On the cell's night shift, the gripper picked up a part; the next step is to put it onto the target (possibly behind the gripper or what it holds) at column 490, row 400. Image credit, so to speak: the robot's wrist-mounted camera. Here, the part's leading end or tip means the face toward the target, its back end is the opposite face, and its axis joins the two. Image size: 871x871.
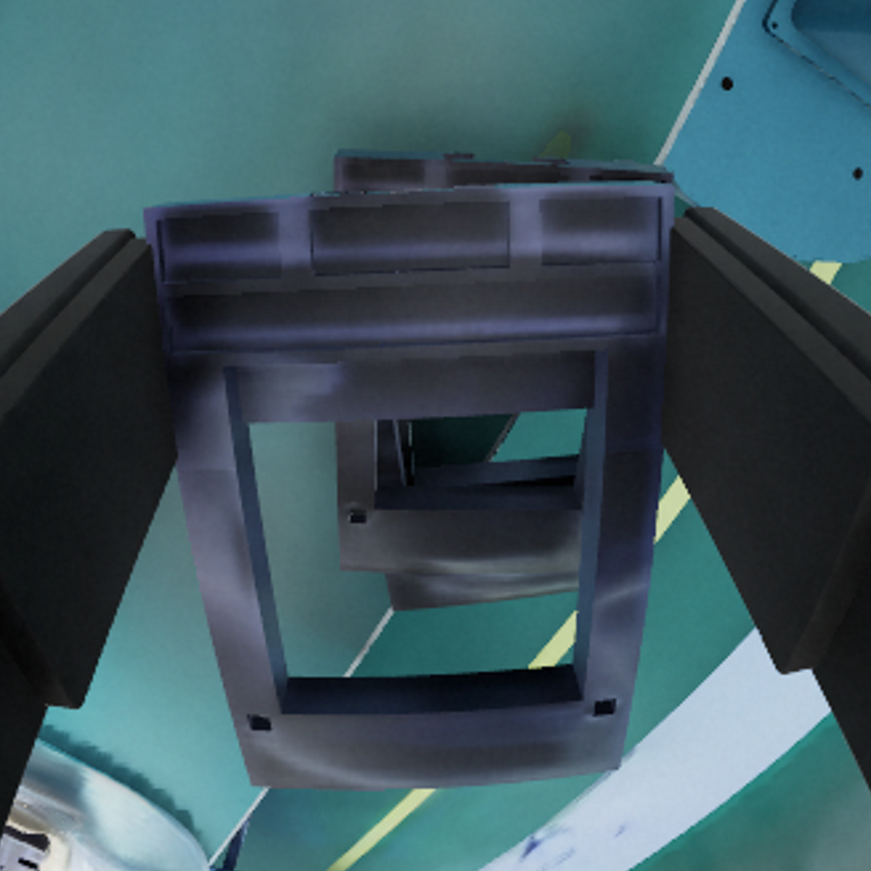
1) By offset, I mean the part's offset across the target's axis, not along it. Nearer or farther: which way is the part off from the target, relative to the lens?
Nearer
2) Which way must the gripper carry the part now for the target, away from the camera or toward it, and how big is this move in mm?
Away from the camera, 5.0 mm.
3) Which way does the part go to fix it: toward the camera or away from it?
Away from the camera, 5.0 mm.
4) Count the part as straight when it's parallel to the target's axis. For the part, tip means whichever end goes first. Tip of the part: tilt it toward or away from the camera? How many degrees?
Toward, 9.4°
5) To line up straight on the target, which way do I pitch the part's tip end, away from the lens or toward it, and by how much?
Toward the lens, 9.4°
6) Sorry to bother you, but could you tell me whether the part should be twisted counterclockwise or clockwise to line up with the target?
Clockwise
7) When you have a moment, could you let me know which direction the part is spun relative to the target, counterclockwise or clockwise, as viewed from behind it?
Counterclockwise
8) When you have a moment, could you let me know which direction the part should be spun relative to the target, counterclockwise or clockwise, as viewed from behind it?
Clockwise
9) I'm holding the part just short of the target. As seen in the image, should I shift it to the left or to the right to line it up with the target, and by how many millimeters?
To the right, 11.4 mm
